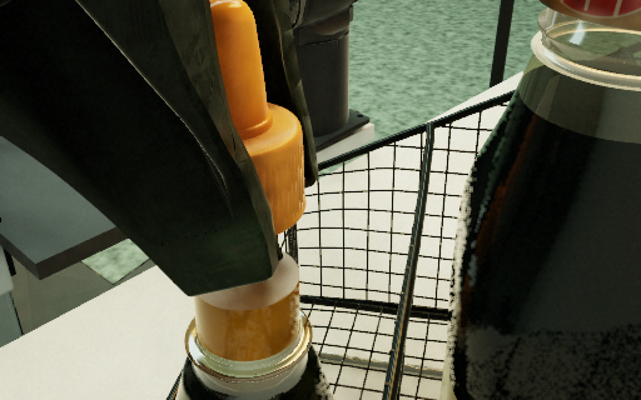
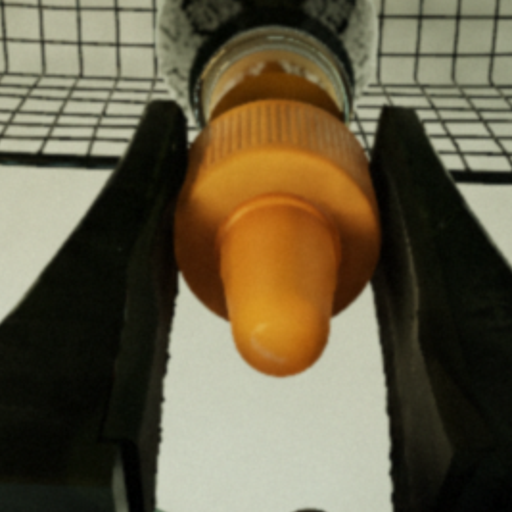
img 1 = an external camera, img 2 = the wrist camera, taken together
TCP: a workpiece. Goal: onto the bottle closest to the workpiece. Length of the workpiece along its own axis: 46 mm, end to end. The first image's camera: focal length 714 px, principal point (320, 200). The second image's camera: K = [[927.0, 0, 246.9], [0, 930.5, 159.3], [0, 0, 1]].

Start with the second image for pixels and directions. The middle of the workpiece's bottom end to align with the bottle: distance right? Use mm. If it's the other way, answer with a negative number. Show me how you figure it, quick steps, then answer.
Leading end at (275, 191), bottle at (275, 140)
Gap along the axis ≈ 18.7 mm
Pushed straight on, it lands at (271, 148)
Its miss has a component of 4.8 px left
Scale that way ≈ 5.53 px/mm
Offset = 4.8 / 5.53 = 0.9 mm
Answer: 0.9
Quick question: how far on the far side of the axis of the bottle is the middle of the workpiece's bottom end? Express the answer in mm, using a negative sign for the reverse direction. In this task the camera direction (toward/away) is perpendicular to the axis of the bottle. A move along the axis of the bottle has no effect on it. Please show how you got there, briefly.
The second image: leading end at (275, 191), bottle at (275, 140)
The first image: leading end at (235, 205), bottle at (245, 275)
Let g be the gap along the axis, d the offset away from the second image's camera, and s the offset to the right in the second image
s ≈ -0.9 mm
In the second image it looks 8.1 mm out along the axis: 0.36 g + 0.93 d + 0.01 s = 8.1
In the first image it looks 15.5 mm out along the axis: 0.79 g + 0.14 d - 0.59 s = 15.5
Solving: g = 18.7 mm, d = 1.5 mm
Answer: 1.5
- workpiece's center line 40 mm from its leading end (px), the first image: (222, 30)
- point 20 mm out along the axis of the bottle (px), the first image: (240, 203)
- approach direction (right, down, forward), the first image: [0.00, 0.85, 0.53]
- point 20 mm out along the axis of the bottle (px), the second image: (280, 185)
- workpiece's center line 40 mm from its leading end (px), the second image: (282, 325)
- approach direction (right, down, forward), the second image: [-0.01, -0.38, 0.93]
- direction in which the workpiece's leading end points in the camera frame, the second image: [0.01, -0.38, 0.93]
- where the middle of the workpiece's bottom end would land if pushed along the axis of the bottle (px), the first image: (240, 272)
